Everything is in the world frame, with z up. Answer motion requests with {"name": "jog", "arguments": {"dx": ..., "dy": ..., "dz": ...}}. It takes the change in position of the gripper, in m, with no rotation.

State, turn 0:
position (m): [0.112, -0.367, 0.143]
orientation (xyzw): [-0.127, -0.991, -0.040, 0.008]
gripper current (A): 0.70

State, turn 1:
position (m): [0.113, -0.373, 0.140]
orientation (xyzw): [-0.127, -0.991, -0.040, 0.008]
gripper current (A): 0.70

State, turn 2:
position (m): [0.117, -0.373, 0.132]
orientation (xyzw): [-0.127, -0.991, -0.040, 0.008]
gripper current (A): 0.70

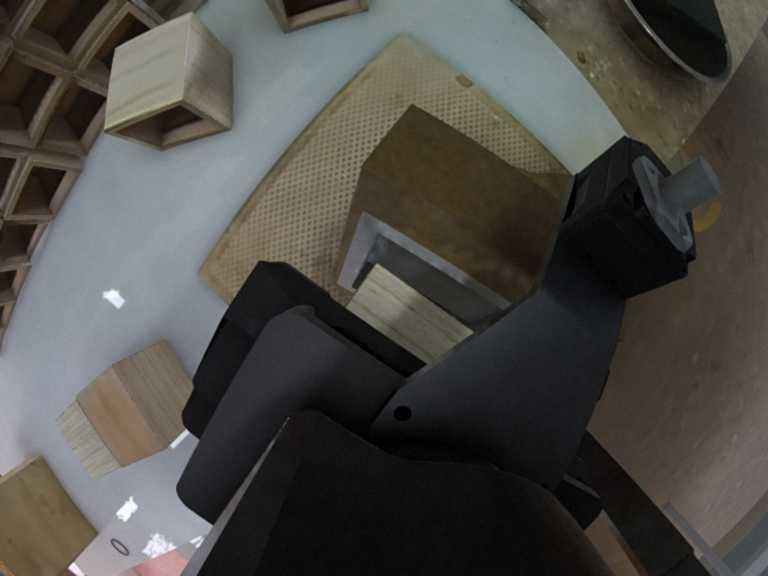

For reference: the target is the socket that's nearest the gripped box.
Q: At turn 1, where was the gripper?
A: [0.113, -0.373, 0.140]
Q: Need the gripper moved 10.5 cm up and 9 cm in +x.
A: {"name": "jog", "arguments": {"dx": 0.090, "dy": 0.000, "dz": 0.105}}
